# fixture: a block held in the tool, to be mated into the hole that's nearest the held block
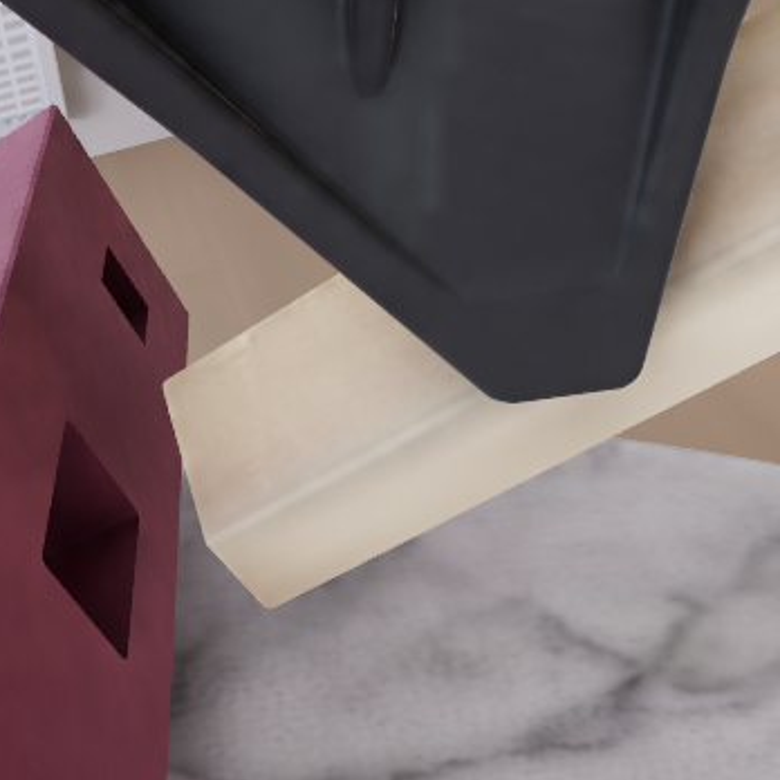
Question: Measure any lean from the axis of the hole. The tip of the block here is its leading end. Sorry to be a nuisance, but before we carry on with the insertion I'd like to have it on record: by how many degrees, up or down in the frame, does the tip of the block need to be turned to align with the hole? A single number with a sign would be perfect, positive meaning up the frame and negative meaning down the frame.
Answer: +3.9°

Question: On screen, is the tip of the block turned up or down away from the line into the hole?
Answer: down

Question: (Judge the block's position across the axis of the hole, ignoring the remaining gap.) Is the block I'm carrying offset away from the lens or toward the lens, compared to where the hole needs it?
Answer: It's offset away from the lens.

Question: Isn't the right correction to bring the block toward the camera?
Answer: Yes

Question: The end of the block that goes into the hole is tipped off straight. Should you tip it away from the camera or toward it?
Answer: away

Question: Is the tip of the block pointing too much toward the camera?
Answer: Yes

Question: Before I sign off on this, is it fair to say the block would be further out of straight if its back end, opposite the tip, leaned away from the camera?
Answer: Yes

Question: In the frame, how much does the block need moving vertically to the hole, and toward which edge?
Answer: 1.6 mm, toward the top edge
